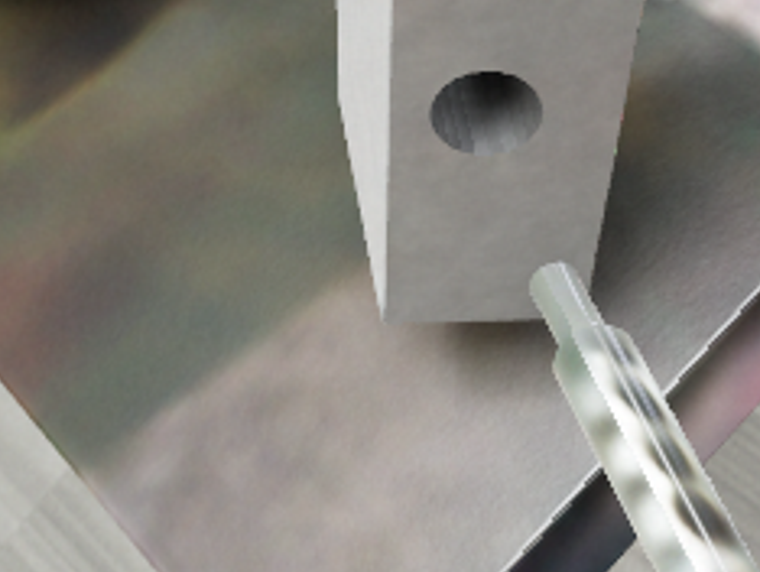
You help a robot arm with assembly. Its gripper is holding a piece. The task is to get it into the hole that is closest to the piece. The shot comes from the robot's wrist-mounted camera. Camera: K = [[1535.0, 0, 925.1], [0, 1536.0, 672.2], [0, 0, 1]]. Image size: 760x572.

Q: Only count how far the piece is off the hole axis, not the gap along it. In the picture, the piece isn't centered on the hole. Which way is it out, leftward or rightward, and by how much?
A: Rightward, 3.0 mm
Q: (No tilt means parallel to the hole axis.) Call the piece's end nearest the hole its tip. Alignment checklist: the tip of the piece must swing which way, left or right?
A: right
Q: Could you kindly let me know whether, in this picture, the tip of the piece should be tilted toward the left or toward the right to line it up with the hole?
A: The tip should be tilted toward the right.
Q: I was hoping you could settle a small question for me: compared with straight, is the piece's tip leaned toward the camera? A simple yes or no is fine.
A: No
